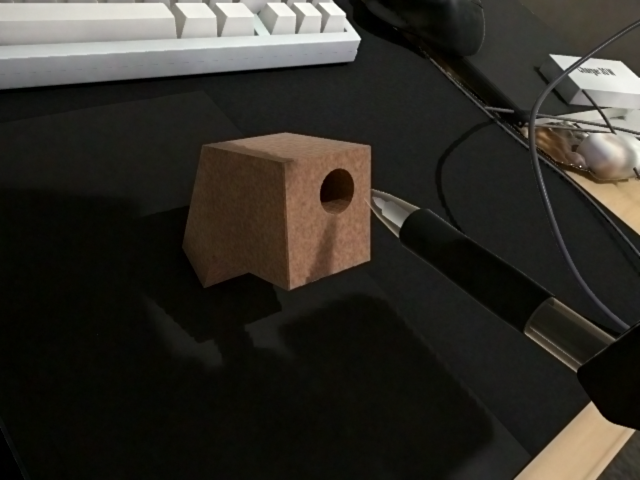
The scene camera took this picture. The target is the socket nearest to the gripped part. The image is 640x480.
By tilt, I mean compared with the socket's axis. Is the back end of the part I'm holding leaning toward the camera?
No.

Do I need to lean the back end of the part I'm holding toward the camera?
Yes.

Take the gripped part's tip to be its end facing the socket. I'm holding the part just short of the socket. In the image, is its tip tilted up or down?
Up

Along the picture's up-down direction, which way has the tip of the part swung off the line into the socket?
Upward

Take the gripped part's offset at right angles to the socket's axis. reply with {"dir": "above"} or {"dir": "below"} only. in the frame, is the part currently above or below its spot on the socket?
{"dir": "above"}

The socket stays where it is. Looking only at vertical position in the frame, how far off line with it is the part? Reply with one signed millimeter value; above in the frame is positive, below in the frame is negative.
+1.3 mm

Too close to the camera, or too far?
Too far.

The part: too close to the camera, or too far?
Too far
